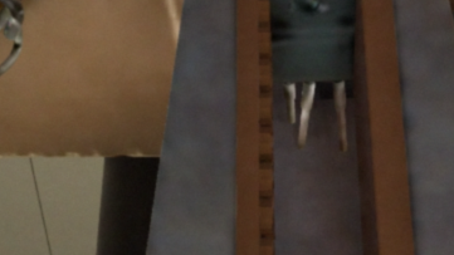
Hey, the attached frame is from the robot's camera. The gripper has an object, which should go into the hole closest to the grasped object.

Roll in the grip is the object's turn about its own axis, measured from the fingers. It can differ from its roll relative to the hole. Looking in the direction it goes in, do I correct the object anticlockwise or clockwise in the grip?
anticlockwise
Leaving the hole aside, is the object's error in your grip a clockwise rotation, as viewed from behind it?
Yes
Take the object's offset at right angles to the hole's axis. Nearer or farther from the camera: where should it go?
farther
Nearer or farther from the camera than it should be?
nearer
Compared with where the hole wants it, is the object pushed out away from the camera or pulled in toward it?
Pulled in
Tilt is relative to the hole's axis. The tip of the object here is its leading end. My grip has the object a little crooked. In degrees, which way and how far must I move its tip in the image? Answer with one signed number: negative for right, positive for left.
-2°
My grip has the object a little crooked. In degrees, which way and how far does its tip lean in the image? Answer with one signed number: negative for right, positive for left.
2°
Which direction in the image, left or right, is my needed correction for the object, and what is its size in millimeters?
Right, 3.6 mm
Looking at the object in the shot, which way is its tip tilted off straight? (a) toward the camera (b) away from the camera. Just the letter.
a
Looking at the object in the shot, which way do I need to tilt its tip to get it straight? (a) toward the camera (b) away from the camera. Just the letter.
b
